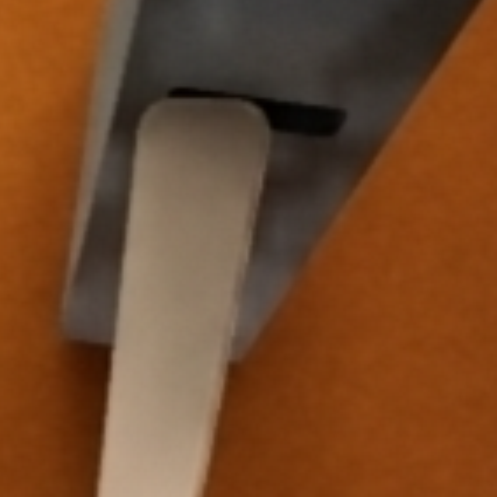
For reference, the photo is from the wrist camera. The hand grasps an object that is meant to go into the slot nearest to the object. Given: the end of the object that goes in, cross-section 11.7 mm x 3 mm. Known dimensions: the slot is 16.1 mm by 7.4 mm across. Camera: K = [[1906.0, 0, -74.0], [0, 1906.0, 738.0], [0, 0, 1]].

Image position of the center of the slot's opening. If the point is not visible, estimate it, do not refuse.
(254, 112)
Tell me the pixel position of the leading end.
(208, 102)
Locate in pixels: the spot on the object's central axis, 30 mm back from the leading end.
(159, 430)
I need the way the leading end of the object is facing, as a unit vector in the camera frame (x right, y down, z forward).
[0.15, -0.99, 0.05]
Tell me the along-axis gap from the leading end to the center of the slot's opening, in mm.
0.3 mm
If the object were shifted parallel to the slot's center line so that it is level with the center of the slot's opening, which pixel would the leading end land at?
(208, 99)
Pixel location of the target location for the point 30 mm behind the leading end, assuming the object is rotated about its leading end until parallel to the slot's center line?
(162, 433)
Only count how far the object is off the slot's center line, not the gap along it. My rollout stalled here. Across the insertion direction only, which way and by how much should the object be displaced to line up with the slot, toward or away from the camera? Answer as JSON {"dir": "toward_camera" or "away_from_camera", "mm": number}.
{"dir": "away_from_camera", "mm": 2.1}
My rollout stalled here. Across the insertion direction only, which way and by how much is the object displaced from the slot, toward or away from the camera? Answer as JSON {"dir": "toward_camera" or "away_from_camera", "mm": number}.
{"dir": "toward_camera", "mm": 2.1}
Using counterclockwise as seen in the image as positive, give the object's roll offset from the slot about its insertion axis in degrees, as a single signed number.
17
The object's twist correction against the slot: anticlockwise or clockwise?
The twist correction is clockwise.
